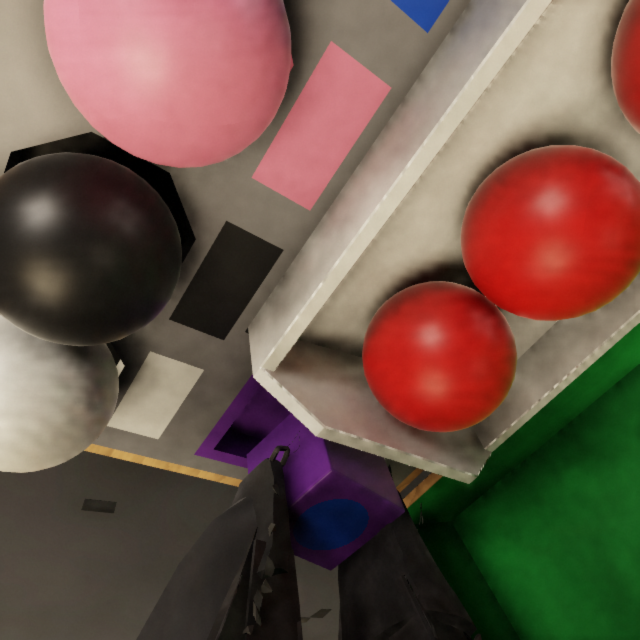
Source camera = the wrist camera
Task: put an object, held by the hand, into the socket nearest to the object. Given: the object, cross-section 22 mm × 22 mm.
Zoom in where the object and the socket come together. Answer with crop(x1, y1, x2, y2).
crop(160, 260, 480, 580)
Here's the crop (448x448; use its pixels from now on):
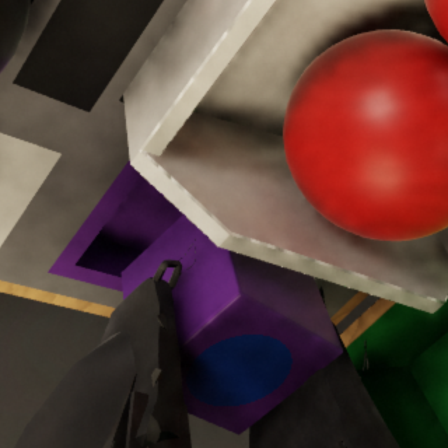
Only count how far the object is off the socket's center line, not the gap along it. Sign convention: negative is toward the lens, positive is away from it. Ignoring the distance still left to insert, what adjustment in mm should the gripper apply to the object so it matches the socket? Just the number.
3
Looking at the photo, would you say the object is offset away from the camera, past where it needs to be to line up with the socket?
No
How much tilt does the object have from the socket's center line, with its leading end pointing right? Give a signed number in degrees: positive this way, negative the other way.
-1.2
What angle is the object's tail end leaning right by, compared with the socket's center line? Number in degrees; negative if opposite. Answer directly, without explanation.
1.2
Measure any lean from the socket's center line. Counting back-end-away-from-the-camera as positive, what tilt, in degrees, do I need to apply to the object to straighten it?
5.8 degrees
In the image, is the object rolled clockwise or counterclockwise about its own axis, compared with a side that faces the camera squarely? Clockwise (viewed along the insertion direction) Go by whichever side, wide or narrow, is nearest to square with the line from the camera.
counterclockwise
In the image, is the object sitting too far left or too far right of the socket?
Right
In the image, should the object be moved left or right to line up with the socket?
Left
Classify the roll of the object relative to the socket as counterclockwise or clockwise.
clockwise
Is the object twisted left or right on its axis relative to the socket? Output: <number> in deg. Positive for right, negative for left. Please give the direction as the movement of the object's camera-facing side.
10.6
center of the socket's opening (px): (171, 239)
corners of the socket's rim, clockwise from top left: (146, 169), (268, 214), (191, 297), (72, 263)
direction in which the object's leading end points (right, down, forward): [-0.19, -0.50, 0.85]
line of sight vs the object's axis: 45.6°
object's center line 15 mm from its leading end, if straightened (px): (229, 337)
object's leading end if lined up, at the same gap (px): (176, 275)
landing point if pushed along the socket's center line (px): (204, 222)
